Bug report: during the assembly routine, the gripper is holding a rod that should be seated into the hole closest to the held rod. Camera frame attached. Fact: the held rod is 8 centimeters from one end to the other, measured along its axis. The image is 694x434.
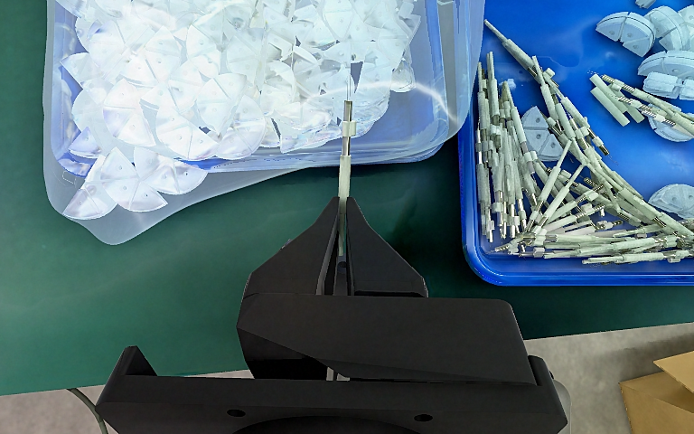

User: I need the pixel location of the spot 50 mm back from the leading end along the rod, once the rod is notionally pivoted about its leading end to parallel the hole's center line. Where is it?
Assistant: [352, 152]
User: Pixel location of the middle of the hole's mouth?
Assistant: [343, 264]
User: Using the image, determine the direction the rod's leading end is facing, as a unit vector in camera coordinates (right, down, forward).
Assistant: [-0.05, 0.94, 0.35]
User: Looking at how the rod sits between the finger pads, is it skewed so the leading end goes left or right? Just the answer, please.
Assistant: Left
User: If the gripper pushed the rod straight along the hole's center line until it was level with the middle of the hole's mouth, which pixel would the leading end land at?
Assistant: [339, 261]
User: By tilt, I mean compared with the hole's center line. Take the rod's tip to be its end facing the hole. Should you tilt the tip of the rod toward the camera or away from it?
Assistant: away
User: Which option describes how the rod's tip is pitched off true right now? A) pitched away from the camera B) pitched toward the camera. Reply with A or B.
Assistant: B
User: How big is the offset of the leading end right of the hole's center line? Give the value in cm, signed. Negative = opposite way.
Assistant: -0.22
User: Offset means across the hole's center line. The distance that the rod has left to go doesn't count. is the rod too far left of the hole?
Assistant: yes
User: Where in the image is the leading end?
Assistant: [340, 255]
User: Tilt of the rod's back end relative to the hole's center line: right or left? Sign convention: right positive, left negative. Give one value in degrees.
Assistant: -4
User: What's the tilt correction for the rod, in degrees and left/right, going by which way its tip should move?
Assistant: 4° left
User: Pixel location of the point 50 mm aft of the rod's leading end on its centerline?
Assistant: [345, 149]
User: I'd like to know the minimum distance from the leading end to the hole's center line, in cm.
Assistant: 0.31 cm
